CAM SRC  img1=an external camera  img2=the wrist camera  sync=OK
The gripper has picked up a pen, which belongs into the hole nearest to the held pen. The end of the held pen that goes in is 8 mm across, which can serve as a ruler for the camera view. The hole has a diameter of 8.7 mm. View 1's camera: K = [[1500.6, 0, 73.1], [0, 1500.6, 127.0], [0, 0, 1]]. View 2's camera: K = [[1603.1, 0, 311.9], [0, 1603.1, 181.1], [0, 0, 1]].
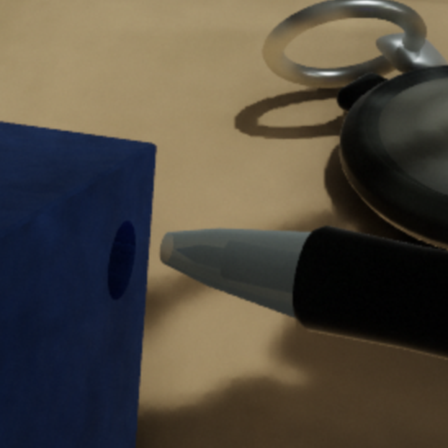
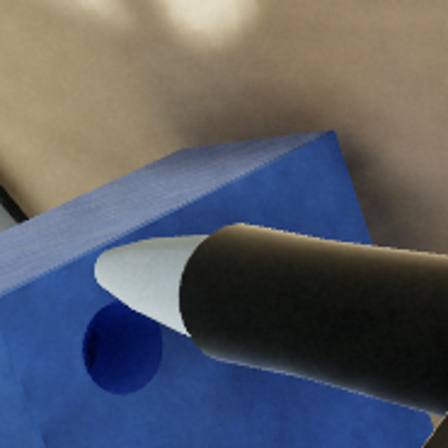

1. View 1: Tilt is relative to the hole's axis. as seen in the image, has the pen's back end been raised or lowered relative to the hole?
it's been lowered.
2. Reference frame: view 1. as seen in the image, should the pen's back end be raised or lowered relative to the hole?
it should be raised.
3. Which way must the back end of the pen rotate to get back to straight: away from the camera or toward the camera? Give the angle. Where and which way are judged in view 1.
Away from the camera, 7°
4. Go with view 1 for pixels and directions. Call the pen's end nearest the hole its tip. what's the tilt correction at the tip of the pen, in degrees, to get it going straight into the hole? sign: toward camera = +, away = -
+7°
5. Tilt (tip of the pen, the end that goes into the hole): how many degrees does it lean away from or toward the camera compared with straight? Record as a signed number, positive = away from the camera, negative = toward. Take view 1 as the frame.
7°
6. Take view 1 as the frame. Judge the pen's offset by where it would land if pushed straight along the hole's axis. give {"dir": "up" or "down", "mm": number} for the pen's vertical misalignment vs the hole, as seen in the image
{"dir": "up", "mm": 2}
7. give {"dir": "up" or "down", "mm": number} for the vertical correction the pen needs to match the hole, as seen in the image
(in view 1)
{"dir": "down", "mm": 2}
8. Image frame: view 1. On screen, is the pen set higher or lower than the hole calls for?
higher
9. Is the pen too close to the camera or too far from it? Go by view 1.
Too far
